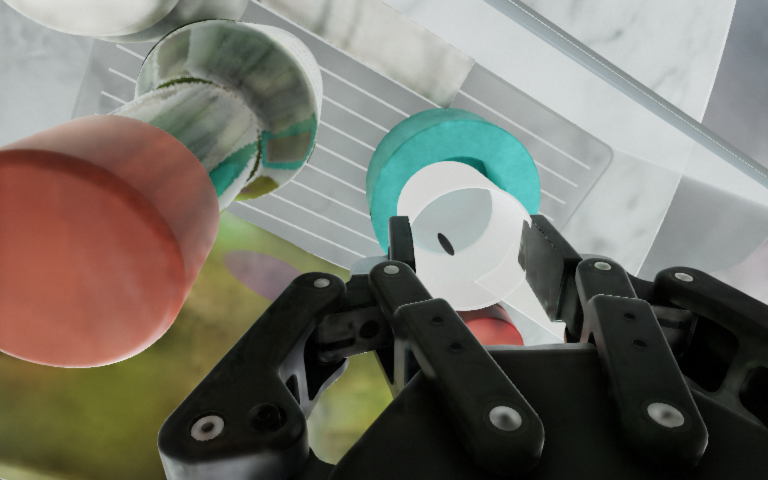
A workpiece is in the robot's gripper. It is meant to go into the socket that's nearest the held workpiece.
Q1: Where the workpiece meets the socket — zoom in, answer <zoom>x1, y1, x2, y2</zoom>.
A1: <zoom>300, 90, 540, 330</zoom>
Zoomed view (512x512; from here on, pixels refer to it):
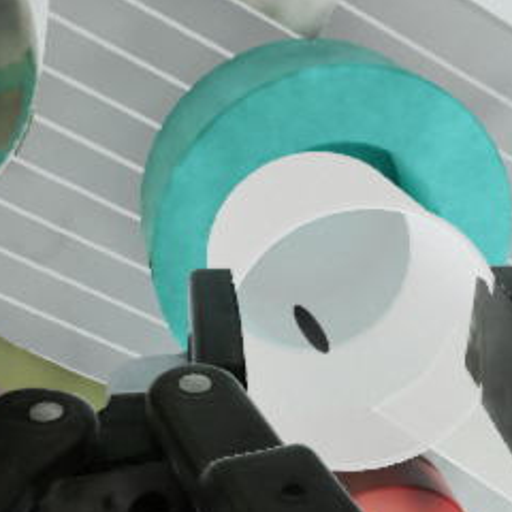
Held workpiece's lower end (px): (310, 255)
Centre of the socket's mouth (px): (335, 251)
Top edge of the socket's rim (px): (343, 141)
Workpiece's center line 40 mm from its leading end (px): (348, 323)
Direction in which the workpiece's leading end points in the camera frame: [-0.03, -0.35, 0.94]
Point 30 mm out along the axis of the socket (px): (376, 306)
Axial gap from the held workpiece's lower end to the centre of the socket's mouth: 3.3 mm
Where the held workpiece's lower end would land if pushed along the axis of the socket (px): (307, 250)

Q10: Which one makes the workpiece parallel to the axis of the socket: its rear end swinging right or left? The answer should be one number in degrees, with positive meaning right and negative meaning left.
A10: 4

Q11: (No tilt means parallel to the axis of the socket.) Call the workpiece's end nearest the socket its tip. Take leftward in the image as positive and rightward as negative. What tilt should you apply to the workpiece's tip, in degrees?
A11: 4°

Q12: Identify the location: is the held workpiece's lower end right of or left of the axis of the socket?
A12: Left

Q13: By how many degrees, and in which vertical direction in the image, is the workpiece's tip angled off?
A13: 4° down

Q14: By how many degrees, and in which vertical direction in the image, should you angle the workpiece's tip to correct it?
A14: 4° up
